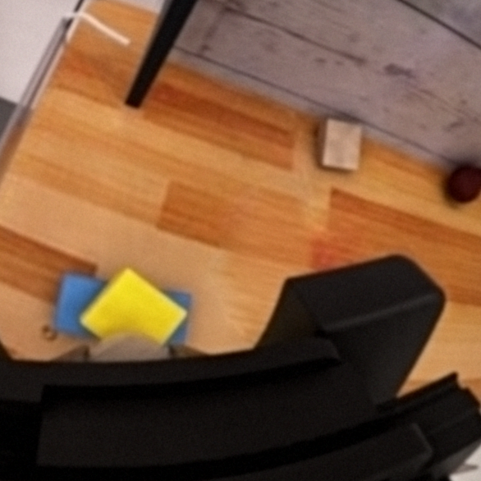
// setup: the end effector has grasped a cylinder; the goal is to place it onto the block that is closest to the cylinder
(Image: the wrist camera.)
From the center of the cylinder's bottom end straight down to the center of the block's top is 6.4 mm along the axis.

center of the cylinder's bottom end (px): (129, 366)
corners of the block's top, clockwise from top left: (127, 266), (188, 312), (143, 369), (79, 322)
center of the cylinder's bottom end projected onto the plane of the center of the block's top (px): (127, 363)
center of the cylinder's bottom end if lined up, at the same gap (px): (137, 319)
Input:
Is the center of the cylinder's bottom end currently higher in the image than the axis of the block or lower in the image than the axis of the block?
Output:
lower
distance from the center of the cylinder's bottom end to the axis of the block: 20 mm
